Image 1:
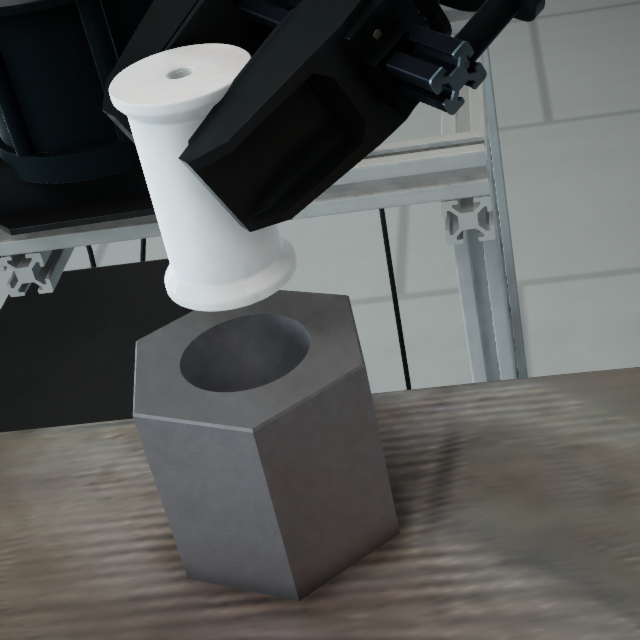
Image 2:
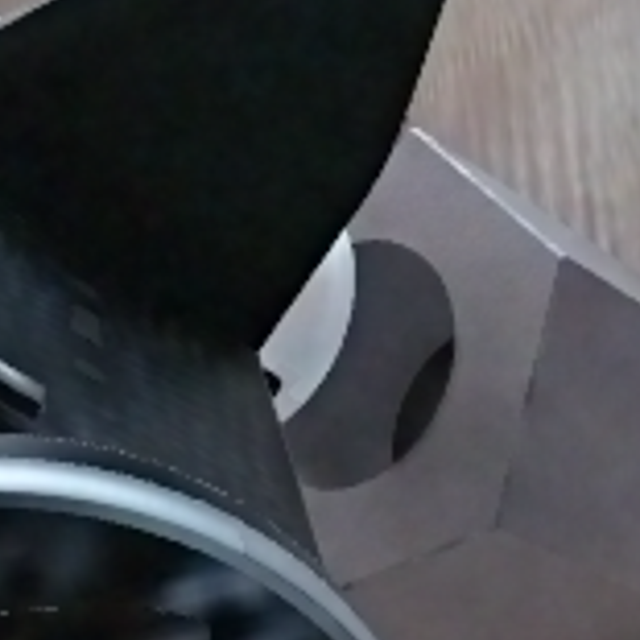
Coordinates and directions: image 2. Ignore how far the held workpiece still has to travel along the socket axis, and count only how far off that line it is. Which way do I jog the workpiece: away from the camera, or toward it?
away
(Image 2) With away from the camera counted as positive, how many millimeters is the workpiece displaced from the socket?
-2.3 mm
